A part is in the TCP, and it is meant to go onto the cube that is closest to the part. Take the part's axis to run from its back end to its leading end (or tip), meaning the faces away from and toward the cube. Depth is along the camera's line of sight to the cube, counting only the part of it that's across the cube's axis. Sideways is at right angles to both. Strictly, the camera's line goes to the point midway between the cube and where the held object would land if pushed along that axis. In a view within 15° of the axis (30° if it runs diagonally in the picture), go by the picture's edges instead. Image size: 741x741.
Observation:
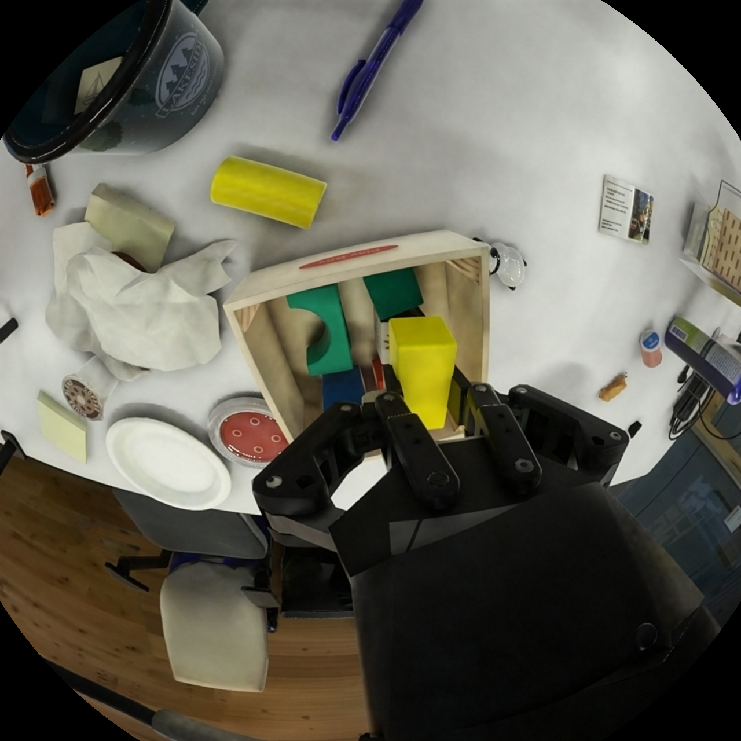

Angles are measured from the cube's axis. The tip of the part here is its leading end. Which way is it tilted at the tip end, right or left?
right

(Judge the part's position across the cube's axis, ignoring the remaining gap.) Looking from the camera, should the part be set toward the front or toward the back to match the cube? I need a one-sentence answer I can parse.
It should be set toward the front.

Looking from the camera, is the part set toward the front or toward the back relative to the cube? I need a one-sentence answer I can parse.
It is set toward the back.

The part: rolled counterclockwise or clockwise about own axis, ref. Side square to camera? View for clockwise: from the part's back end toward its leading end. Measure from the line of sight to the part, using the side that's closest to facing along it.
clockwise

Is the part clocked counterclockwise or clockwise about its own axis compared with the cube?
counterclockwise

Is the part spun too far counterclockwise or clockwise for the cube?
Counterclockwise
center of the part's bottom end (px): [413, 361]
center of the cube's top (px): [404, 342]
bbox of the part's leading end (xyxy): [388, 315, 441, 399]
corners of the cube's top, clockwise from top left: [380, 322], [429, 318], [426, 360], [381, 365]
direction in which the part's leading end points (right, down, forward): [-0.06, -0.62, 0.78]
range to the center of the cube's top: 19.1 cm
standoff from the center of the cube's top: 17 mm
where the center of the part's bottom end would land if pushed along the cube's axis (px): [407, 347]
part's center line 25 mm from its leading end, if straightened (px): [425, 386]
